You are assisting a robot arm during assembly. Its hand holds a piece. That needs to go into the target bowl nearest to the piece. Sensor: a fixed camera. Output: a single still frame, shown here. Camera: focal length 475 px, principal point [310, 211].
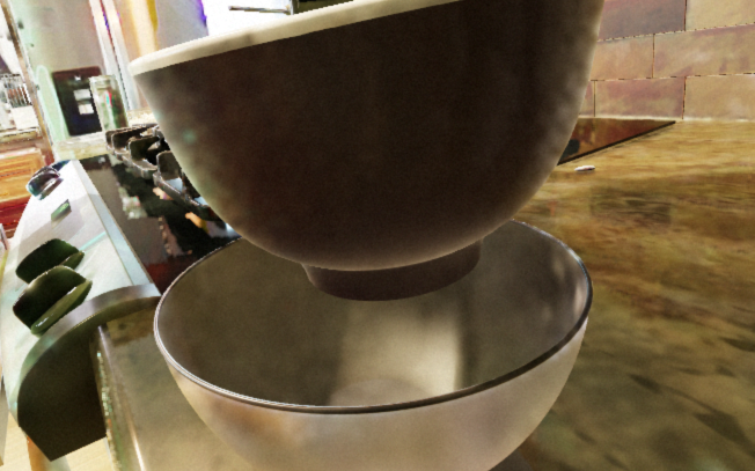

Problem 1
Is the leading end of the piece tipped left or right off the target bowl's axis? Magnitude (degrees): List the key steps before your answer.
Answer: Leading end at [390, 256]
50 mm back along its center line: [364, 88]
If it were straight, that would be at [373, 86]
The difference has a component of 9.8 px left
At about 3.76 px/mm, that's 9.8 / 3.76 = 2.6 mm
Its rear end leans asin(2.6 / 50) = 3° that way, so its leading end points right
Answer: Right, 3°

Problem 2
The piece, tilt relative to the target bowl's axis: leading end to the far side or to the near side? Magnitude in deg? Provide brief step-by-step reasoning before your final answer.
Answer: If it were straight, the piece would be seen about 66° from end-on
It's seen about 65° from end-on
Its rear end leans 66 - 65 = 1° to the near side, so its leading end points to the far side
Answer: Far side, 1°
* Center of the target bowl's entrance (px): [359, 269]
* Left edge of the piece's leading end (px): [306, 268]
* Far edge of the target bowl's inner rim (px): [357, 209]
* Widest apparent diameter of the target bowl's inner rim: 429 px
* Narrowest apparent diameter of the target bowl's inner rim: 195 px
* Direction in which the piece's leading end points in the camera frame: [0.19, 0.93, 0.31]
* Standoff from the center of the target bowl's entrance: 2.9 mm
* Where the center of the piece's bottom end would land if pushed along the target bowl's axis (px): [391, 265]
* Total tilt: 3°
